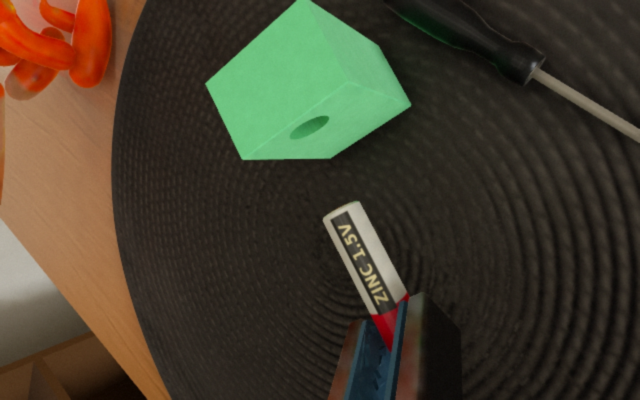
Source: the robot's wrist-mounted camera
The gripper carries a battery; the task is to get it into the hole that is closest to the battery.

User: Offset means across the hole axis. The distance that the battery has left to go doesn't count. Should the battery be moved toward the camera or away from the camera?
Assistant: toward the camera

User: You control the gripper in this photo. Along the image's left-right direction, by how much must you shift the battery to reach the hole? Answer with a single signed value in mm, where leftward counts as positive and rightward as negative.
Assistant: -3 mm

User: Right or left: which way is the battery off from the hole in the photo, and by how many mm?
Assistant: Left, 3 mm

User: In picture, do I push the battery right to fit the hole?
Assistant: Yes
